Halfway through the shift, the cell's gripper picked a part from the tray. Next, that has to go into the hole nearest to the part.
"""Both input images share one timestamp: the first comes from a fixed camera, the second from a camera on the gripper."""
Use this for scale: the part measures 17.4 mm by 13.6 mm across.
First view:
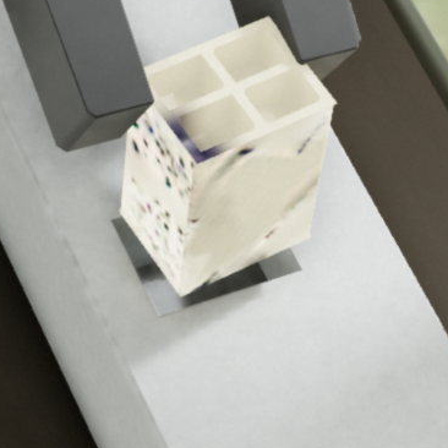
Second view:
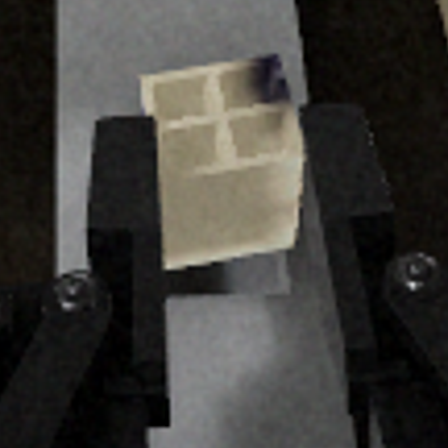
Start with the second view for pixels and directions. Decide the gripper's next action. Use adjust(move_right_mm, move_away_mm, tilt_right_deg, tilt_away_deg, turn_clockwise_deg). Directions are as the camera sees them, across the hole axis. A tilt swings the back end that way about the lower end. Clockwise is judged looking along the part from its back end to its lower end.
adjust(0.1, -1.6, 1, 1, 8)
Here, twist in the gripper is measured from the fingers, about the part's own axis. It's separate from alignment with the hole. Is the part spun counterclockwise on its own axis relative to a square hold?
Yes
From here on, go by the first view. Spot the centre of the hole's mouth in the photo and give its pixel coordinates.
(206, 245)
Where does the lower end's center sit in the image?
(215, 223)
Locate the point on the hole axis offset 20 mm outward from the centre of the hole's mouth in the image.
(220, 140)
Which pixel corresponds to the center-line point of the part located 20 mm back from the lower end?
(230, 112)
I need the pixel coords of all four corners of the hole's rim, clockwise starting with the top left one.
(110, 220), (252, 176), (302, 270), (158, 316)
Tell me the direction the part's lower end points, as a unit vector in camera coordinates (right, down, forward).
[-0.14, 0.56, 0.82]
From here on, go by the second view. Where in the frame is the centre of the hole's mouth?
(216, 241)
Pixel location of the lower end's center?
(217, 207)
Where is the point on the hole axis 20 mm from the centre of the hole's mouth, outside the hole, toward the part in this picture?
(221, 167)
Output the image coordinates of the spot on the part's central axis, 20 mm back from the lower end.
(221, 132)
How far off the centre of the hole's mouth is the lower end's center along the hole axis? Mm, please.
6.4 mm
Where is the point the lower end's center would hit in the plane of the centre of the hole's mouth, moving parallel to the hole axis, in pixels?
(216, 229)
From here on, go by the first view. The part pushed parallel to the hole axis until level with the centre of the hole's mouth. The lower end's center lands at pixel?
(210, 255)
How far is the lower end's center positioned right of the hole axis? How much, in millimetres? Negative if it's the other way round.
0.7
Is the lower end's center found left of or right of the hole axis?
Right
